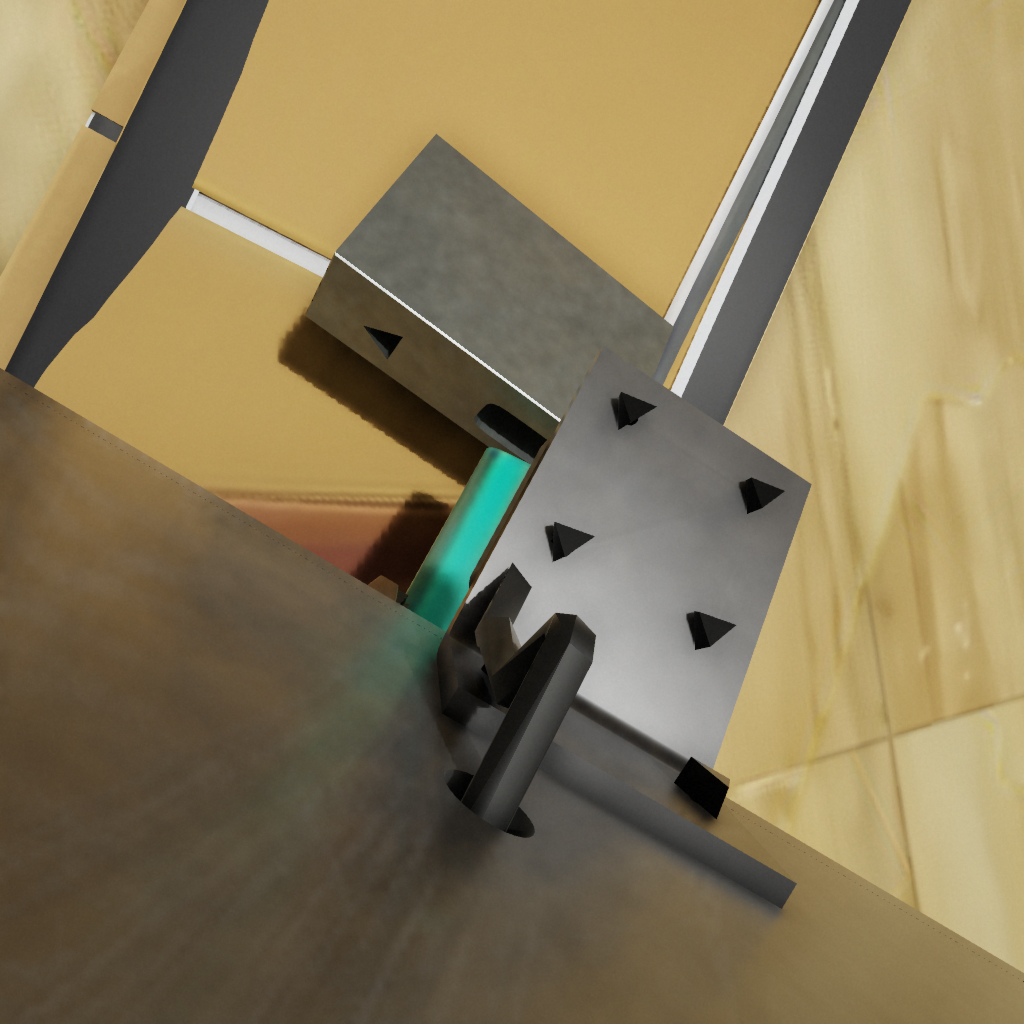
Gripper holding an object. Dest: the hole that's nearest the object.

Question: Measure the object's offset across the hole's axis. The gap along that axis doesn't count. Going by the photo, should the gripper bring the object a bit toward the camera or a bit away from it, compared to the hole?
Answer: A bit away from the camera, 2 mm.

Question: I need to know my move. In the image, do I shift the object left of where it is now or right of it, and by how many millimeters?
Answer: Left of it, 6 mm

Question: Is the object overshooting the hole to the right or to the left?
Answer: right

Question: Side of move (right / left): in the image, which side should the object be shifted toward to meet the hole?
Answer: Left

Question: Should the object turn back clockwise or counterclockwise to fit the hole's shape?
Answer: clockwise
